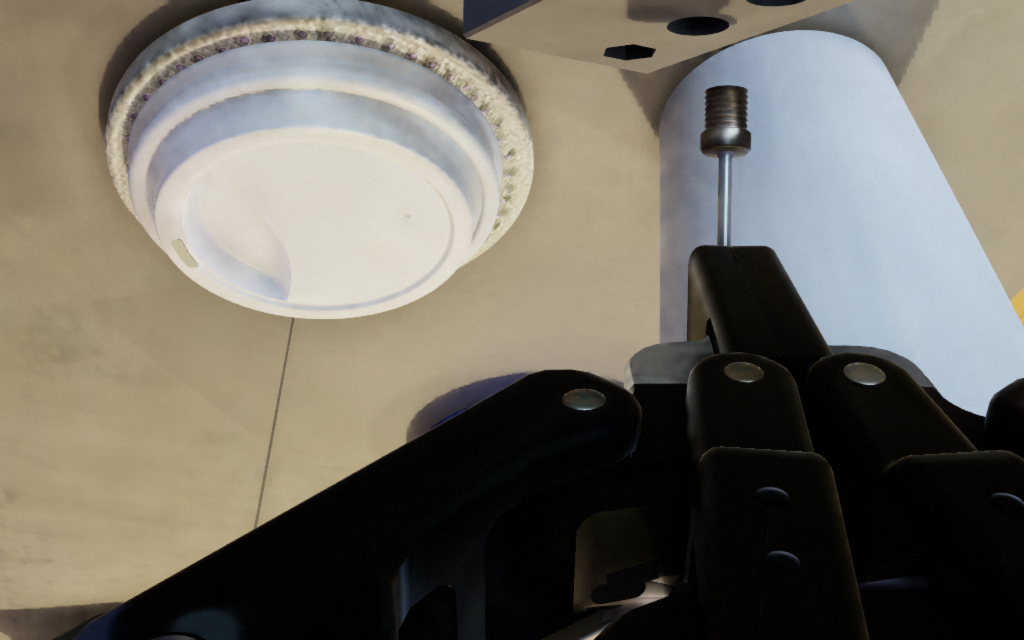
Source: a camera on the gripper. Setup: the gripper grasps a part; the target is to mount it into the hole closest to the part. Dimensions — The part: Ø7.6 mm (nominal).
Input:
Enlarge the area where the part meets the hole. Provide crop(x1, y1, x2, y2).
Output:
crop(470, 0, 890, 420)
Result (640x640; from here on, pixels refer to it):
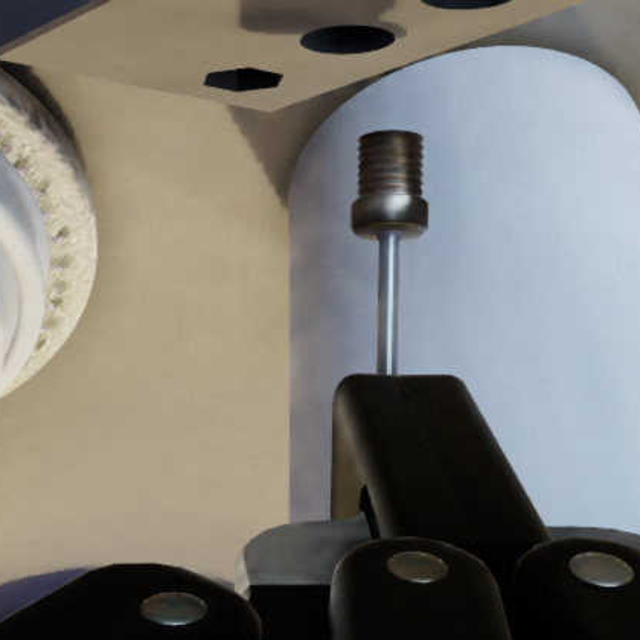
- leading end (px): x=390, y=140
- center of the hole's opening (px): x=347, y=40
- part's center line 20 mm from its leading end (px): x=387, y=336
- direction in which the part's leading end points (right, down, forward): [0.04, -0.99, 0.11]
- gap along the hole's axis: 10.8 mm
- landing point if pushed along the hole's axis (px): x=391, y=33
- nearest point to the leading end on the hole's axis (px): x=346, y=144
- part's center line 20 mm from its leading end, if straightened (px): x=389, y=338

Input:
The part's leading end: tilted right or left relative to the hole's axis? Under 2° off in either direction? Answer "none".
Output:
none

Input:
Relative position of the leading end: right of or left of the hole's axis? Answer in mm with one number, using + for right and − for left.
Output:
4.4

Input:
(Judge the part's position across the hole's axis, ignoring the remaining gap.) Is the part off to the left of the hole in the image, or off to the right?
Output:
It's off to the right.

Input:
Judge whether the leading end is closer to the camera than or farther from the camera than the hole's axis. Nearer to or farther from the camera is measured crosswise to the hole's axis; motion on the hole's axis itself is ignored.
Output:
closer
